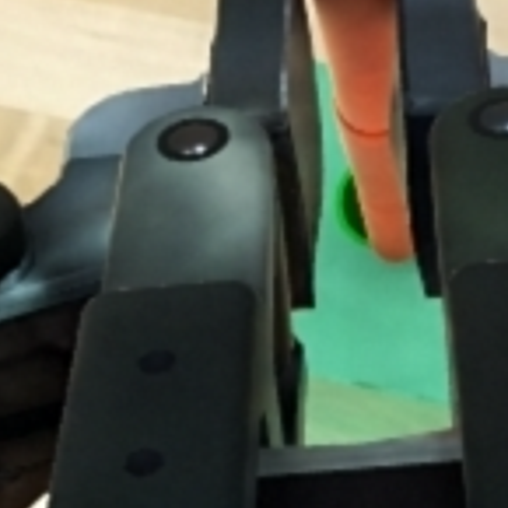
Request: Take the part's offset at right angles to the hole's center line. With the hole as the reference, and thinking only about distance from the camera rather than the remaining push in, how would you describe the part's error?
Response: Closer to the camera than the target
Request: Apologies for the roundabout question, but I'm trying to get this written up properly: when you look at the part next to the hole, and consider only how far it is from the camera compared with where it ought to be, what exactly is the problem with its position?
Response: It's too close to the camera
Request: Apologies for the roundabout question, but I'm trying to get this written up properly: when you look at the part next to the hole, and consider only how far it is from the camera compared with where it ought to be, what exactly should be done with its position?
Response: Move it farther from the camera
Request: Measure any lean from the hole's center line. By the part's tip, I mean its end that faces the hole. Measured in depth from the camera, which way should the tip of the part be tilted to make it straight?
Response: Toward the camera
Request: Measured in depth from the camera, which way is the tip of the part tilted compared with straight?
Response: Away from the camera
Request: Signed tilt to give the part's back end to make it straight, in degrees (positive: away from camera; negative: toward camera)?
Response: +15°
